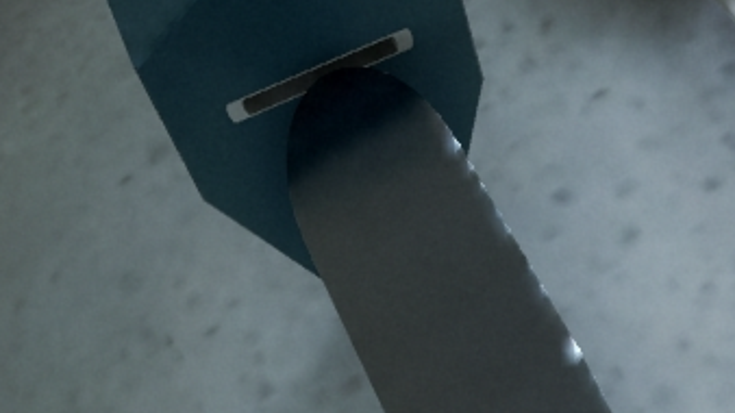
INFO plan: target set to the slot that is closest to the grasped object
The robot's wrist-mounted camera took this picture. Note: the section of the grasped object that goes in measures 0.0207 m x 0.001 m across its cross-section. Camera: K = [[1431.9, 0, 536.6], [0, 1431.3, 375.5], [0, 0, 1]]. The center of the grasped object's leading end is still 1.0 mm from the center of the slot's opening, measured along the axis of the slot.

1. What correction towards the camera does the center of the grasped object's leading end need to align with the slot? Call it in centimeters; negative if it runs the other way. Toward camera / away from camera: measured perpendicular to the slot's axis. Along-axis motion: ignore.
-0.02
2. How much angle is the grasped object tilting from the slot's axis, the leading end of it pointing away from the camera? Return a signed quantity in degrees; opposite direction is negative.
-4
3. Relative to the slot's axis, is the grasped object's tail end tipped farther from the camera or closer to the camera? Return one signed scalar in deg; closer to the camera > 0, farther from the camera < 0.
-4
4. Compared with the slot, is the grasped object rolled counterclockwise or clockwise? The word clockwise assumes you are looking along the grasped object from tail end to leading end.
Counterclockwise
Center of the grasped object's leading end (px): [321, 79]
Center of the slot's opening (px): [320, 75]
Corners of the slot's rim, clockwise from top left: [240, 100], [394, 34], [399, 51], [247, 116]
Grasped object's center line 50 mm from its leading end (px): [461, 351]
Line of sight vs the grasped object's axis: 43°
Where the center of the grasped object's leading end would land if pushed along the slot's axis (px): [319, 75]
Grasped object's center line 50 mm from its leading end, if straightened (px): [455, 332]
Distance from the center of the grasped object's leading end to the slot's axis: 0.03 cm
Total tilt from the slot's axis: 4°
